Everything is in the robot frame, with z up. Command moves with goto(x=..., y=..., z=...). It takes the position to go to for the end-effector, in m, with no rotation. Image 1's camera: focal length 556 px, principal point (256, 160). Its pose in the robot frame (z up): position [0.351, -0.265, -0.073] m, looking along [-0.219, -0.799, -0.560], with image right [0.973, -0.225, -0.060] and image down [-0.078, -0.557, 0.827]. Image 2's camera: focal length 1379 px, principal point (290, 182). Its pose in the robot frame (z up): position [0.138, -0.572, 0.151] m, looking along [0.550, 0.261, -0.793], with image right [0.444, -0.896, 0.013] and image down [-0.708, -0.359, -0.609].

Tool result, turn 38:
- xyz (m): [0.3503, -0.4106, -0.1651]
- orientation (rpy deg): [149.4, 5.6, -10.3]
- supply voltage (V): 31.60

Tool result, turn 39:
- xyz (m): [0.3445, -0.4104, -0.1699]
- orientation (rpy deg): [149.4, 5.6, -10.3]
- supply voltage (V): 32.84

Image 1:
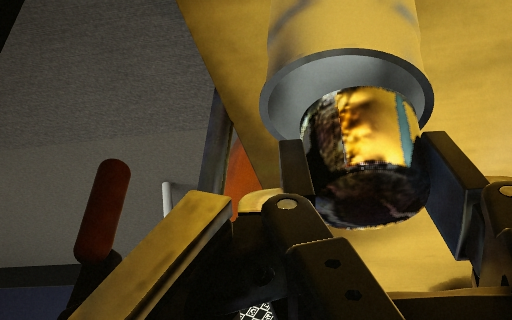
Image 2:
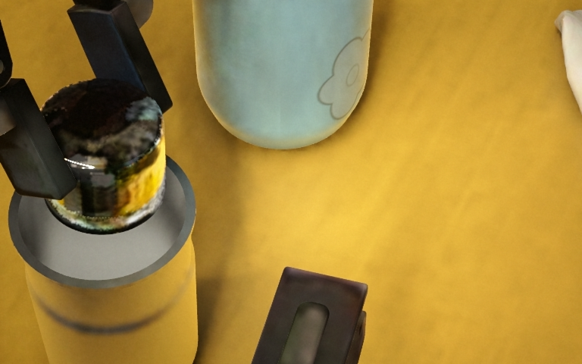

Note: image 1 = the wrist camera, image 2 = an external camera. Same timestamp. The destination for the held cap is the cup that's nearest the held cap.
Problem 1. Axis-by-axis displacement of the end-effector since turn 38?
[-0.0058, 0.0002, -0.0048]

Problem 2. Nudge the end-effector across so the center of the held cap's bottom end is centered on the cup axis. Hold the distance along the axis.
goto(x=0.3407, y=-0.4109, z=-0.1699)

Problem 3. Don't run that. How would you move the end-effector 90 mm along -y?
goto(x=0.3445, y=-0.5004, z=-0.1699)
